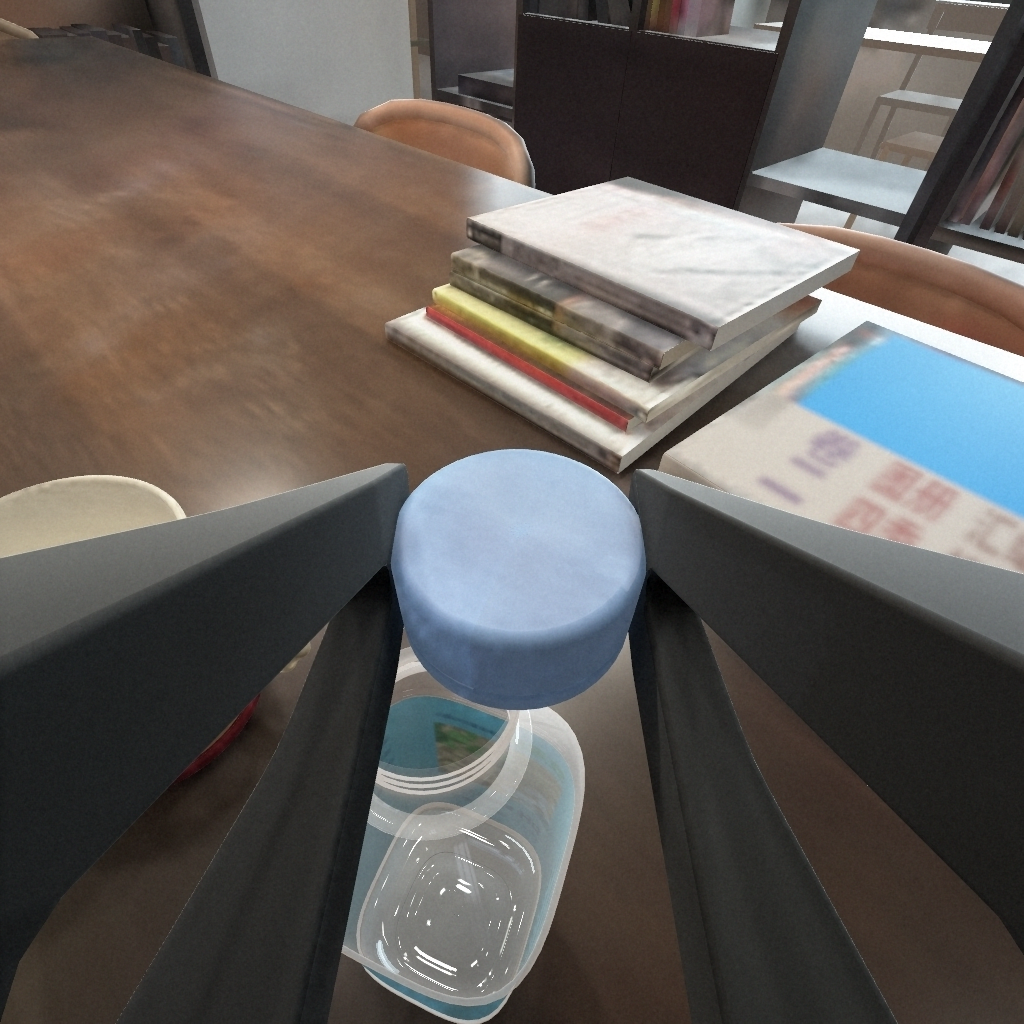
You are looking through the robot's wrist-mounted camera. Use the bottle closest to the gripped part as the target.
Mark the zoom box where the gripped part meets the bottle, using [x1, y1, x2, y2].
[210, 310, 770, 870]
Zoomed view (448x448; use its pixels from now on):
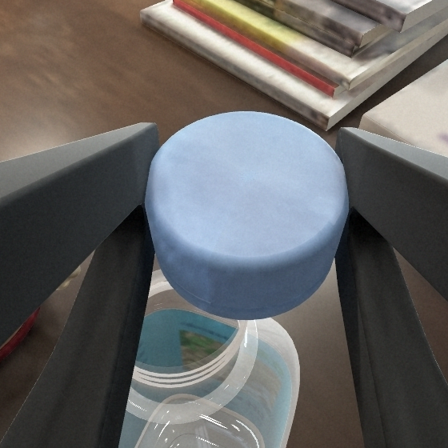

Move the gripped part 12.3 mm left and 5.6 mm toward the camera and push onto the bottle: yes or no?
No. Swing the gripped part's top 2 degrees right and 3 degrees away from the camera, pivoting on its bottom. Then make that move, and push it straight on.
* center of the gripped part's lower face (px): [245, 234]
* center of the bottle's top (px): [174, 295]
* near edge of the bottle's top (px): [169, 374]
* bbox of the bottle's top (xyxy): [96, 233, 249, 373]
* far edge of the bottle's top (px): [177, 233]
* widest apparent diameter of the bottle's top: 156 px
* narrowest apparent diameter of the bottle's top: 137 px
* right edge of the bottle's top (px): [250, 293]
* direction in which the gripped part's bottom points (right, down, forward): [-0.02, 0.66, 0.75]

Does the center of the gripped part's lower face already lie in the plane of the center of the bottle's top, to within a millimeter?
no
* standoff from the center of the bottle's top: 10.3 mm
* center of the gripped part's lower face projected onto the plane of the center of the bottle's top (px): [242, 266]
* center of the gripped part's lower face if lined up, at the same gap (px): [170, 264]
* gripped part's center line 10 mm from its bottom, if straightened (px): [248, 196]
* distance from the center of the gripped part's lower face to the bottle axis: 13.5 mm
